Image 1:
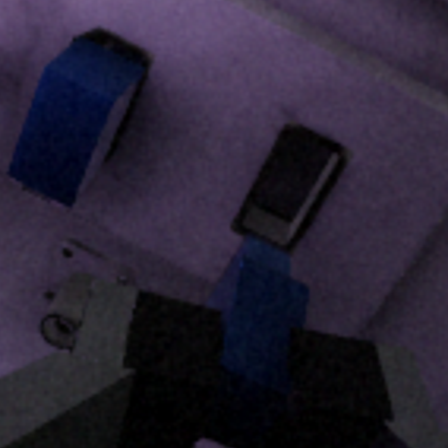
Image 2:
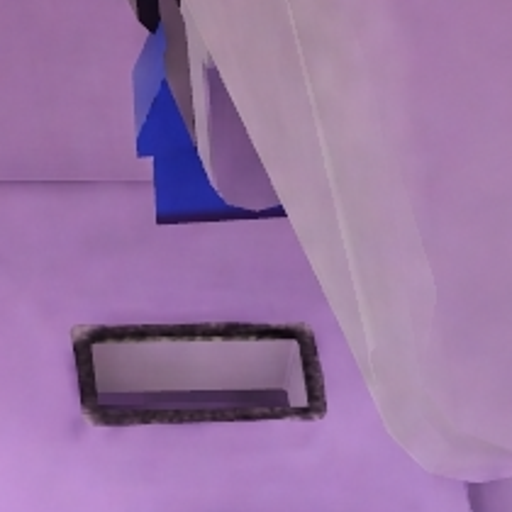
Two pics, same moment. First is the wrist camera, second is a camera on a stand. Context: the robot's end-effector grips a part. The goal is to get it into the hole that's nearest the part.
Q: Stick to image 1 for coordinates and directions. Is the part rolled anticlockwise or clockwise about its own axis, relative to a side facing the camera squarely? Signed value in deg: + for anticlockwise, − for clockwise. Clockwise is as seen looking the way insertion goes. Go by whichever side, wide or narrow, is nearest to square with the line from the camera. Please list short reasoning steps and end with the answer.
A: Across its leading end, its midline runs from (216, 281) to (257, 301)
Square to the camera, that would run from (213, 290) to (260, 291)
So it's rolled about 28° clockwise
Answer: -28
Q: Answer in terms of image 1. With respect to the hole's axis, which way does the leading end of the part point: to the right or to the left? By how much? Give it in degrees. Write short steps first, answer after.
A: Leading end at (237, 291)
20 mm back along its center line: (235, 380)
If it were straight, that would be at (207, 388)
The difference has a component of 25.1 px to the right
At about 8.65 px/mm, that's 25.1 / 8.65 = 2.9 mm
Its tail end leans asin(2.9 / 20) = 8° that way, so its leading end points to the left
Answer: Left, 8 deg
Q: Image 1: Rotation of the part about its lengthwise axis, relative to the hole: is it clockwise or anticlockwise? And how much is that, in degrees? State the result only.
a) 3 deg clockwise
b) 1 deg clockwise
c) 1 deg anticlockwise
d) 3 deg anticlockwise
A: a
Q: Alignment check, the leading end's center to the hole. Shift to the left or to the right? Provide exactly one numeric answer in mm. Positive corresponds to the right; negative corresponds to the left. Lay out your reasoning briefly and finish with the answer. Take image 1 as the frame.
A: Leading end at (237, 291), hole at (289, 192)
Gap along the axis ≈ 30.2 mm
Pushed straight in, it lands at (268, 188)
Its miss has a component of 20.9 px to the left
Scale that way ≈ 5.91 px/mm
Offset = 20.9 / 5.91 = 3.5 mm
Answer: 3.5
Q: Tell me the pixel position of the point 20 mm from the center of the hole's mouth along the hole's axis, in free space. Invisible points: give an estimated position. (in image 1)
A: (272, 256)
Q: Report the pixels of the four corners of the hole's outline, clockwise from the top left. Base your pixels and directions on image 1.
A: (292, 131), (341, 156), (285, 249), (239, 226)
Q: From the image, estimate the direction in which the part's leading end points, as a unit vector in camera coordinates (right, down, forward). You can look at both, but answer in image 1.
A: [0.02, -0.38, 0.92]
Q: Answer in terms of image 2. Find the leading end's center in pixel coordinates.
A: (253, 196)
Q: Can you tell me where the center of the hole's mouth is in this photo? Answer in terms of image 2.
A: (200, 372)
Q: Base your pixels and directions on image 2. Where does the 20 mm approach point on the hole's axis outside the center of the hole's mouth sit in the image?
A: (224, 240)
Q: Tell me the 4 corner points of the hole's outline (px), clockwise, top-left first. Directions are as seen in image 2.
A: (89, 337), (299, 334), (311, 407), (98, 411)
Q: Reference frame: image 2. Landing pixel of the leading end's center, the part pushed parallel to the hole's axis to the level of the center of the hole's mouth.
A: (214, 399)
